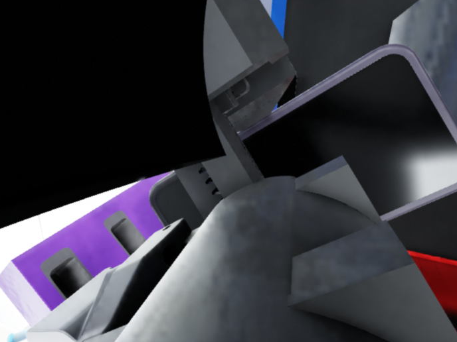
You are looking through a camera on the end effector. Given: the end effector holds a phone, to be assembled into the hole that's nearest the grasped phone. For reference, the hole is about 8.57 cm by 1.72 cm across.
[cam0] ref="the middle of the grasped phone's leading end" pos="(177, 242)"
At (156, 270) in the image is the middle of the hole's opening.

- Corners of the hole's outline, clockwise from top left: (108, 228), (125, 216), (200, 309), (189, 328)
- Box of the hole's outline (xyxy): [108, 216, 200, 328]
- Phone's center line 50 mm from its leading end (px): (243, 208)
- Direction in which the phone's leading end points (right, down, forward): [-0.82, 0.49, 0.30]
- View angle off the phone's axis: 59.8°
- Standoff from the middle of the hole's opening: 31 mm
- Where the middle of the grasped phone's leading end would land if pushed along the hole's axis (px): (150, 260)
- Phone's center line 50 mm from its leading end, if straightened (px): (230, 205)
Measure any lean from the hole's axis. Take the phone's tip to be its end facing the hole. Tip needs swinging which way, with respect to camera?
Away from the camera.
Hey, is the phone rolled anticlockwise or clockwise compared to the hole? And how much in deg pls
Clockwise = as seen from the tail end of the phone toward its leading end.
Anticlockwise, 0.3°
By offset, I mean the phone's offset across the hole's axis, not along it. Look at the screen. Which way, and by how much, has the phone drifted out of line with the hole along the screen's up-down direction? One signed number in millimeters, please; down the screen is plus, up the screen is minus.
-8 mm
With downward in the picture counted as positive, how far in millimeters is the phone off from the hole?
-8 mm
